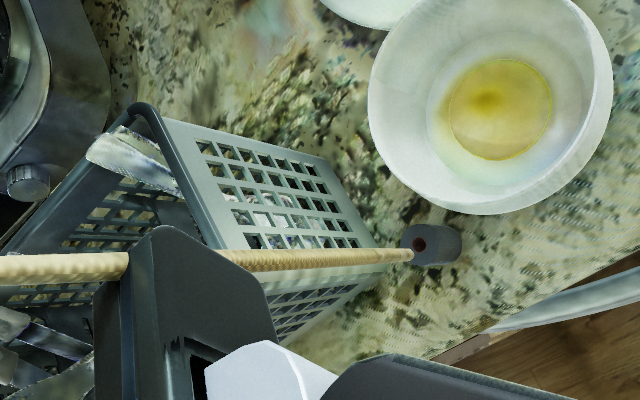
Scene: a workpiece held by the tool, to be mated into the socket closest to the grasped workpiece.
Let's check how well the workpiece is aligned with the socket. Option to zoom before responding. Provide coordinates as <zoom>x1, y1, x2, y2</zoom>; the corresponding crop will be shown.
<zoom>380, 190, 490, 300</zoom>
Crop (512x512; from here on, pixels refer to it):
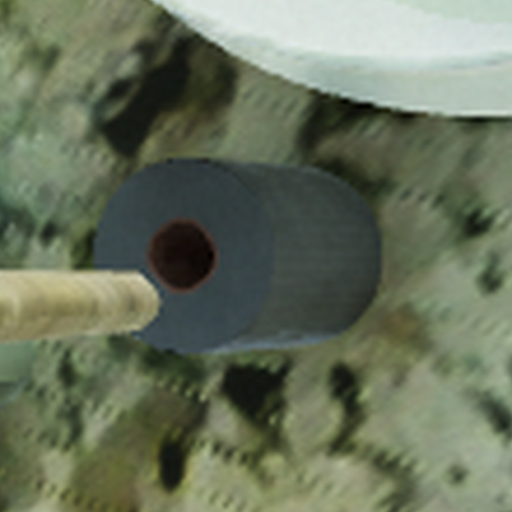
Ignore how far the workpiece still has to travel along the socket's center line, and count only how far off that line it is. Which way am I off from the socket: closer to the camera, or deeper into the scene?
Closer to the camera.
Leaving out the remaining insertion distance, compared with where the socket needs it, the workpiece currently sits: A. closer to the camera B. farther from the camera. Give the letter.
A
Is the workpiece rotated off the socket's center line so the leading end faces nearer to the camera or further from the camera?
Further
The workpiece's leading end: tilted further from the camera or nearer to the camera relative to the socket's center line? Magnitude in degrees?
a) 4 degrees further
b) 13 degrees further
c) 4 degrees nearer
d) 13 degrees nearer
b
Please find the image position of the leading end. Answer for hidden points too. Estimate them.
(132, 301)
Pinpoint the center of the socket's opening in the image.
(182, 255)
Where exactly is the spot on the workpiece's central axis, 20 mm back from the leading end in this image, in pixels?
(87, 303)
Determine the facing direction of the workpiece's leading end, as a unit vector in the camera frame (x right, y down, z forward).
[0.34, 0.08, 0.94]
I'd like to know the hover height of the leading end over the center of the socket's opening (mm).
30 mm
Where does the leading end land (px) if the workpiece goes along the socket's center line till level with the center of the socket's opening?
(250, 297)
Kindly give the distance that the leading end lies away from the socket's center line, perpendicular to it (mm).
9 mm
